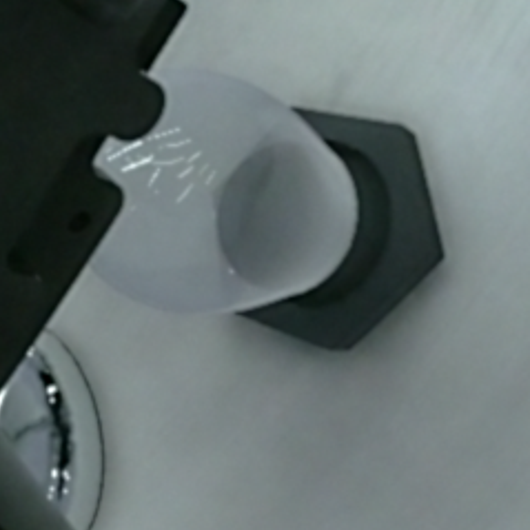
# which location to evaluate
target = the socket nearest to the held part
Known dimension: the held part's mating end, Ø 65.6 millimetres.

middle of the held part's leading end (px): (281, 215)
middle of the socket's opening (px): (310, 222)
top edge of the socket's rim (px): (337, 140)
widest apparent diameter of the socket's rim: 172 px
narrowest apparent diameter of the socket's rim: 148 px
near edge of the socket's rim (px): (386, 244)
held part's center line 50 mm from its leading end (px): (208, 195)
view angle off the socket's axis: 30.5 deg
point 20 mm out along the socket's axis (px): (283, 213)
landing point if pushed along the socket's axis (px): (290, 218)
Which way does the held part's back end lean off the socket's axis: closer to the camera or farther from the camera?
closer
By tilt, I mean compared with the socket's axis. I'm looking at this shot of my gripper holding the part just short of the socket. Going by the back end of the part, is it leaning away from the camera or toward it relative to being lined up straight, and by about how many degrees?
Toward the camera, 3.9°
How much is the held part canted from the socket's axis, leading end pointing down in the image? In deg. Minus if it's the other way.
-1.4
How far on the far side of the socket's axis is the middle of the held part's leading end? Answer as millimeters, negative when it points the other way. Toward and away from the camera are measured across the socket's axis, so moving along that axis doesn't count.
9.1
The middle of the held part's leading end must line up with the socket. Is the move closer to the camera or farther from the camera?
closer
